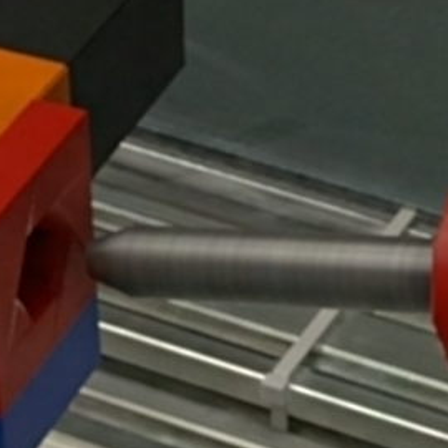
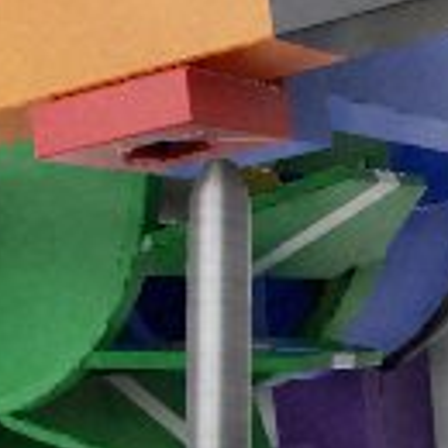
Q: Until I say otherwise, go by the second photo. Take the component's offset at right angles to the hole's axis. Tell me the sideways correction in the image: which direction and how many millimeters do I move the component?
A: Left, 5 mm
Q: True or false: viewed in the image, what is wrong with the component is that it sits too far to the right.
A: True
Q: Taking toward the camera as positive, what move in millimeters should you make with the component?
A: -1 mm
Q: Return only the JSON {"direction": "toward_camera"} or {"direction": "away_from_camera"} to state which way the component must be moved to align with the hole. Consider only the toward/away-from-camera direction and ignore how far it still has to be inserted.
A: {"direction": "away_from_camera"}
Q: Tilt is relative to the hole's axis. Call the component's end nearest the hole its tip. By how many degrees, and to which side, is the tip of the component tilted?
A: 7° to the right
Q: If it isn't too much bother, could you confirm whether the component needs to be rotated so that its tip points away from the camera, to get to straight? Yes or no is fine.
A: No
